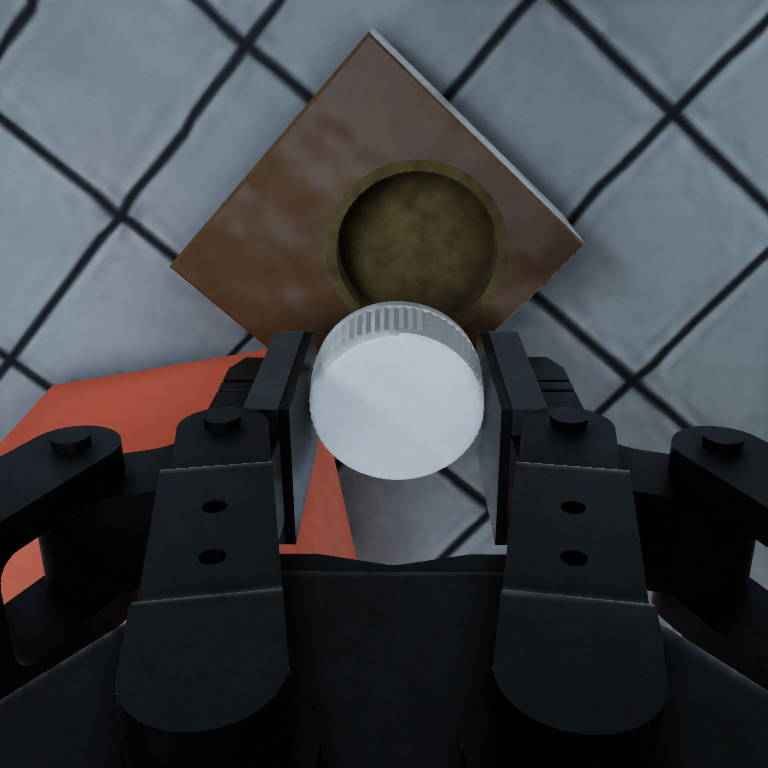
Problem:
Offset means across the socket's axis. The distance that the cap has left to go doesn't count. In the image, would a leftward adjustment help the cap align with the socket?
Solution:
No

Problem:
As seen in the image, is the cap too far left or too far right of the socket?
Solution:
Too far left

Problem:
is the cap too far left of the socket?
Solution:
yes

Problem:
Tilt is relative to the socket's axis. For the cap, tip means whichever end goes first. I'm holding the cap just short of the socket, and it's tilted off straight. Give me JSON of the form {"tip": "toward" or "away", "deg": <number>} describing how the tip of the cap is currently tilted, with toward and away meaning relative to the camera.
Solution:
{"tip": "toward", "deg": 6}

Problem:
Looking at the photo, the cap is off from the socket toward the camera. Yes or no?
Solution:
No

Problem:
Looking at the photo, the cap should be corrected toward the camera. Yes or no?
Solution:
Yes

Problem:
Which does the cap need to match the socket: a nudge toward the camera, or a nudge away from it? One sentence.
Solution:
It needs a nudge toward the camera.
